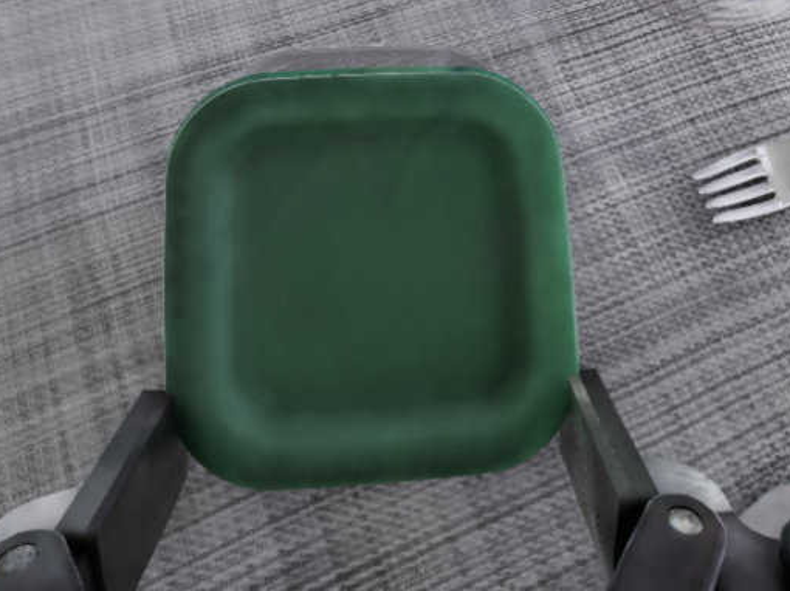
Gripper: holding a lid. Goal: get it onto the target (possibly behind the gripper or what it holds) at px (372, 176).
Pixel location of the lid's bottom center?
(373, 263)
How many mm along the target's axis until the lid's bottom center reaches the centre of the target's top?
22.2 mm
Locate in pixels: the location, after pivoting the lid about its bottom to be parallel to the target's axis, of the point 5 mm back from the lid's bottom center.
(372, 258)
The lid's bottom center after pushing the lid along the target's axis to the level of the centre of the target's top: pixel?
(376, 279)
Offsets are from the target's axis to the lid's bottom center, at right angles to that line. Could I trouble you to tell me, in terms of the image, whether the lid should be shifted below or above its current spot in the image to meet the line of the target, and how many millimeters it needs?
Above, 27.7 mm
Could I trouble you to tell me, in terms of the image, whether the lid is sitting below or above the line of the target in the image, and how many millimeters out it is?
Below, 27.7 mm
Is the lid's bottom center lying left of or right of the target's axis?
right
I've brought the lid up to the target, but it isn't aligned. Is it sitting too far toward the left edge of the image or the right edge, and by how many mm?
The right edge, 2.1 mm
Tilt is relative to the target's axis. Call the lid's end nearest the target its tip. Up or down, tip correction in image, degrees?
Down 14°
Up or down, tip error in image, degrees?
Up 14°
